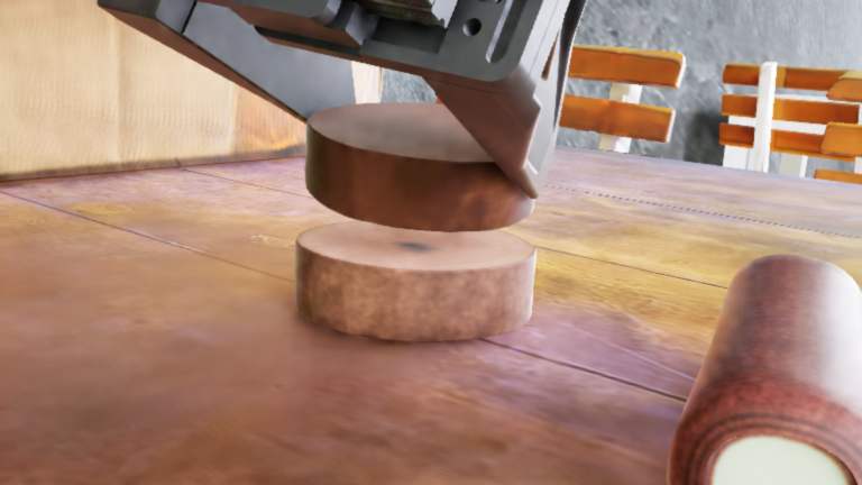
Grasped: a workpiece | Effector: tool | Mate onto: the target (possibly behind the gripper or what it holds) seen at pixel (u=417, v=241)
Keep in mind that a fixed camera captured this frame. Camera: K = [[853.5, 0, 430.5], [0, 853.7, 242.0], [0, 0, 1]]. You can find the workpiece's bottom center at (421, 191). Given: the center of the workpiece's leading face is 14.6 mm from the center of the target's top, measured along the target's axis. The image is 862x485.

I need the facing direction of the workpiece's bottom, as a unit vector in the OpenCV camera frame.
[-0.10, 0.93, 0.36]

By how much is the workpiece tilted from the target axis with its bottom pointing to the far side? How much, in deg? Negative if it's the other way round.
8

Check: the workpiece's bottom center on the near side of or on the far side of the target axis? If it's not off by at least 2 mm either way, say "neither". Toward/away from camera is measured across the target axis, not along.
neither

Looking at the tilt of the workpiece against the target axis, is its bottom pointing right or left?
left

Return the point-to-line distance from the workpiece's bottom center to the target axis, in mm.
1
